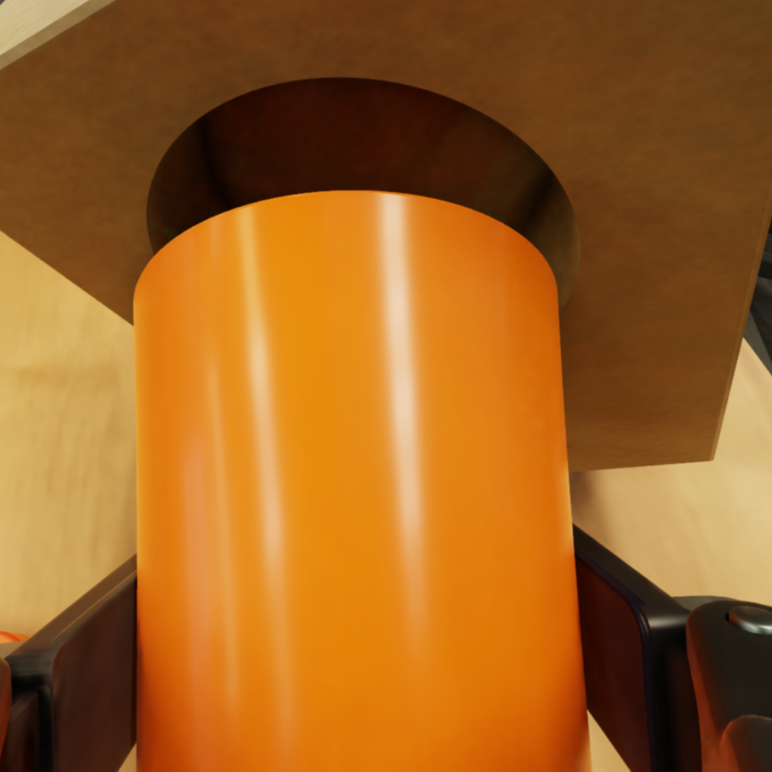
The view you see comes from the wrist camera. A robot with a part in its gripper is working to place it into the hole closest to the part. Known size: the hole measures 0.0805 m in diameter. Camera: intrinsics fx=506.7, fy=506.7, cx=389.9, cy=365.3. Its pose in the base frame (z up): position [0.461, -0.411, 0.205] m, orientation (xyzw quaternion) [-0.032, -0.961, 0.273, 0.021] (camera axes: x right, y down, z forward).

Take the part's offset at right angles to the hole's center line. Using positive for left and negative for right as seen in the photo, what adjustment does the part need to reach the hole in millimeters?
-0.9 mm
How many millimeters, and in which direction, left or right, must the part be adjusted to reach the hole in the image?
0.9 mm, right
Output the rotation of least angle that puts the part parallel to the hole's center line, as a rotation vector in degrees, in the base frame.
[7, -1, -8]
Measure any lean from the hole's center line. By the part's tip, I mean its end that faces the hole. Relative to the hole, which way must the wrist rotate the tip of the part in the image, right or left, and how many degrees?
Right, 8 degrees
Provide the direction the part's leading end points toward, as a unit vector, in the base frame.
[-0.01, -0.99, 0.12]
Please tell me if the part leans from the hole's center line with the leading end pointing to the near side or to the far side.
Near side
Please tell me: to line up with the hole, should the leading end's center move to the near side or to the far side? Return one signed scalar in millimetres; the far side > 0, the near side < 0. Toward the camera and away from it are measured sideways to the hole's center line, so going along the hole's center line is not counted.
-6.2
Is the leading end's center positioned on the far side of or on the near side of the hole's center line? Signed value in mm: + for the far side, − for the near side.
6.2
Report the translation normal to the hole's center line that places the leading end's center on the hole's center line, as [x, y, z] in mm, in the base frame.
[-1.5, 0.2, 6.1]
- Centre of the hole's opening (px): (363, 284)
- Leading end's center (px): (353, 333)
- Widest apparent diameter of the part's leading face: 421 px
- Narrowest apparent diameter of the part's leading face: 215 px
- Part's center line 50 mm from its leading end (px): (364, 612)
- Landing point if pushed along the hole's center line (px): (356, 303)
